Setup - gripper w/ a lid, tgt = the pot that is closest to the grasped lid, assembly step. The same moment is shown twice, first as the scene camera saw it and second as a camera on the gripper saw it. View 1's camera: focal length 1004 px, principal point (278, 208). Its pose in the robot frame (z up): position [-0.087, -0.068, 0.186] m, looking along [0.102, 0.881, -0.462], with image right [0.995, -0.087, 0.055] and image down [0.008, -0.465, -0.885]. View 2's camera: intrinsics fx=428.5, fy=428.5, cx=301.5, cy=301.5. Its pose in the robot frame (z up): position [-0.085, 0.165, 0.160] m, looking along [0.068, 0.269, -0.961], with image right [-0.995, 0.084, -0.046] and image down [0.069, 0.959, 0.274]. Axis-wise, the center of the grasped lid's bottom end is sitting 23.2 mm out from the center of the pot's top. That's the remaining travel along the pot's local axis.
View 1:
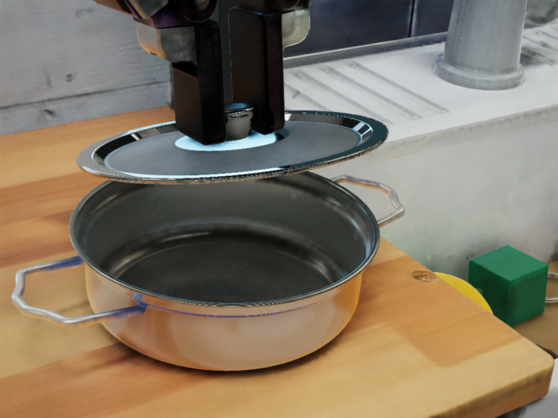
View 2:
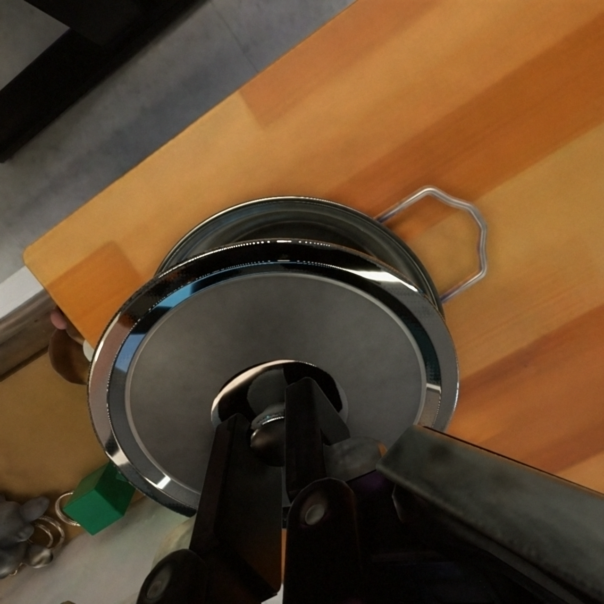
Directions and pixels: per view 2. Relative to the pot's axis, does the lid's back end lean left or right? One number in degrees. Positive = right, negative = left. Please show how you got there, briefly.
Leading end at (280, 406)
10 mm back along its center line: (282, 432)
If it were straight, that would be at (276, 426)
The difference has a component of 6.6 px right
At about 3.92 px/mm, that's 6.6 / 3.92 = 1.7 mm
Its back end leans asin(1.7 / 10) = 10° that way, so its leading end points left
Answer: 10
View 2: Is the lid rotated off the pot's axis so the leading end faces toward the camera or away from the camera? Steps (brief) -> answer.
Leading end at (280, 406)
10 mm back along its center line: (282, 432)
If it were straight, that would be at (276, 426)
The difference has a component of 6.2 px away from the camera
At about 3.44 px/mm, that's 6.2 / 3.44 = 1.8 mm
Its back end leans asin(1.8 / 10) = 10° that way, so its leading end points toward the camera
Answer: Toward
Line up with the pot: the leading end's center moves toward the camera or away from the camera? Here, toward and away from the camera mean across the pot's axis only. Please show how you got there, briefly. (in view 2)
View 2: leading end at (280, 406), pot at (291, 354)
View 1: leading end at (233, 149), pot at (226, 221)
Let g be the gap along the axis, d the offset away from view 2's camera, and s the offset to the right in view 2
s ≈ -0.3 mm
In view 2 it looks 14.5 mm out along the axis: 0.39 g + 0.92 d = 14.5
In view 1 it looks 23.1 mm out along the axis: 0.88 g + 0.47 d + 0.1 s = 23.1
Solving: g = 23.1 mm, d = 6.0 mm
Answer: Toward
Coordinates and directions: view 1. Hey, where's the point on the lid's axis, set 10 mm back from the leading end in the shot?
(230, 118)
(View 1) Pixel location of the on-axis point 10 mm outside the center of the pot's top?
(227, 193)
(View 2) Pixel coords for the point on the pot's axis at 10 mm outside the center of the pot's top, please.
(288, 367)
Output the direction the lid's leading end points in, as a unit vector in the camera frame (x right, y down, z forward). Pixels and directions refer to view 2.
[-0.09, -0.47, 0.88]
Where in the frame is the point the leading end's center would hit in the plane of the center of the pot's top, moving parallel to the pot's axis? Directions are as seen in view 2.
(287, 370)
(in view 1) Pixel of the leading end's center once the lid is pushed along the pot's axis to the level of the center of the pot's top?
(231, 213)
